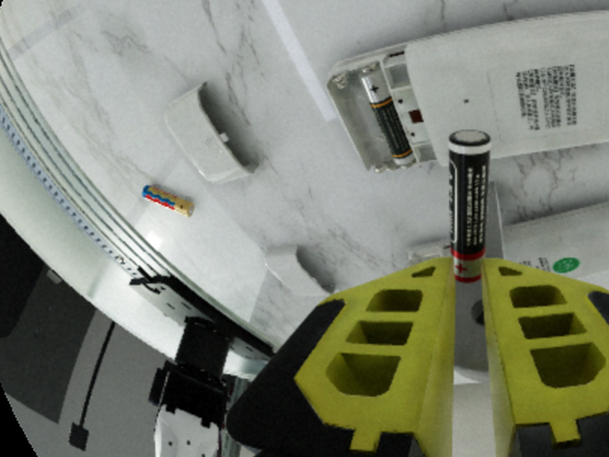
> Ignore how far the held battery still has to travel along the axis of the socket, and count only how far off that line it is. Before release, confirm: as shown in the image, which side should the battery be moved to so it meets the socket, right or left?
Right

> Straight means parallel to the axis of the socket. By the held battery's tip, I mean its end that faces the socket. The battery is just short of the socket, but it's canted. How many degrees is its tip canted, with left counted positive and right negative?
+16°

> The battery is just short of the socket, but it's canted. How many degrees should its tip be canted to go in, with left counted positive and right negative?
-16°

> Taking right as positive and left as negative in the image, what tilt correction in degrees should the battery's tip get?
16°

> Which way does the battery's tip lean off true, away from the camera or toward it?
Toward

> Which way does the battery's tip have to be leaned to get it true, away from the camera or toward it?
Away
